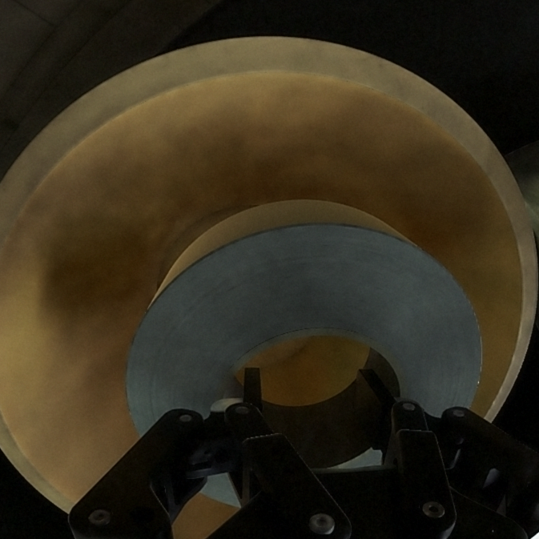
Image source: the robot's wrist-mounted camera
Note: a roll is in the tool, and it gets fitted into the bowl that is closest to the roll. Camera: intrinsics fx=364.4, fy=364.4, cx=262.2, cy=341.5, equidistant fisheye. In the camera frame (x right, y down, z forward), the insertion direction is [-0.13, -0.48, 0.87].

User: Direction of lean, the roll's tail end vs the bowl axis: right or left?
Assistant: Left

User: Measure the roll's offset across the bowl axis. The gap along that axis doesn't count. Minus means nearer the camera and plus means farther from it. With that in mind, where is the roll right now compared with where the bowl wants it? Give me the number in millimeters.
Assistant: -11.3 mm
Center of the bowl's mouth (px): [274, 364]
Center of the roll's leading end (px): [300, 351]
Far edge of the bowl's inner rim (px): [321, 489]
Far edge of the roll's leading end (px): [330, 446]
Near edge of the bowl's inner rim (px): [186, 136]
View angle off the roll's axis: 33°
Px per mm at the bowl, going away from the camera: 1.5
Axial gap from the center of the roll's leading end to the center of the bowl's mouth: 0.0134 m
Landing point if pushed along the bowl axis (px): [295, 339]
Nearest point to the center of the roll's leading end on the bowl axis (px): [277, 377]
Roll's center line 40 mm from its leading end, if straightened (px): [320, 398]
